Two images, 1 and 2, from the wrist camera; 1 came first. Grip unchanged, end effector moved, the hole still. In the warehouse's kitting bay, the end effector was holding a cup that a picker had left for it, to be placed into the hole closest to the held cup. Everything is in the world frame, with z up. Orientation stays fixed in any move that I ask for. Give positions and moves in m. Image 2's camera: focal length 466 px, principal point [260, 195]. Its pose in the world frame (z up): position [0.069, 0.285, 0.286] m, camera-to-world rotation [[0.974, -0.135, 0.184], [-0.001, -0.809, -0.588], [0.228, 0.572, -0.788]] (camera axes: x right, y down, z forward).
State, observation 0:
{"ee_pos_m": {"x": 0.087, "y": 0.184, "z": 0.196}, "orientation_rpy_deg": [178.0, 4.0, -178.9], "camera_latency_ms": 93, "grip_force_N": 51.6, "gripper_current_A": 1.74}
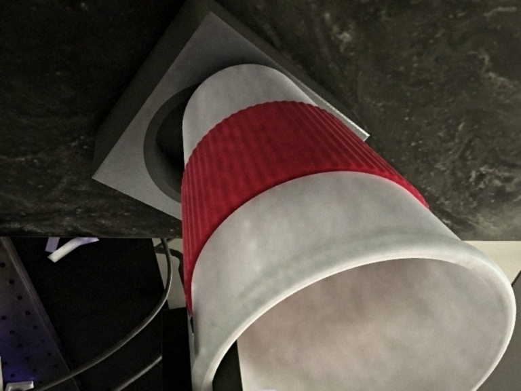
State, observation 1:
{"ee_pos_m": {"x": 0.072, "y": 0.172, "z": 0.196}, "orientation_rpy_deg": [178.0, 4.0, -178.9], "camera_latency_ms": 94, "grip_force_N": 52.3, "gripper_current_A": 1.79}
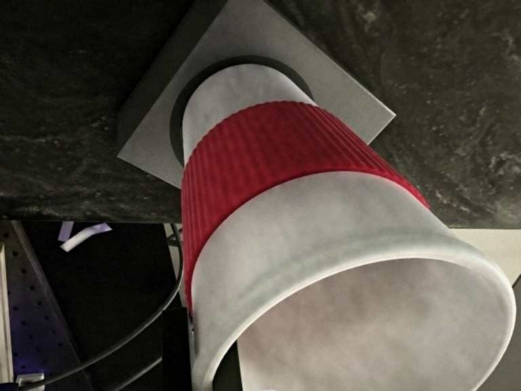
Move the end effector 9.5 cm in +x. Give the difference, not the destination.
{"x": 0.095, "y": 0.000, "z": 0.000}
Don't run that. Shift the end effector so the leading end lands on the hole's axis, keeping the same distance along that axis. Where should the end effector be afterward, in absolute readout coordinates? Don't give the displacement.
{"x": 0.073, "y": 0.166, "z": 0.196}
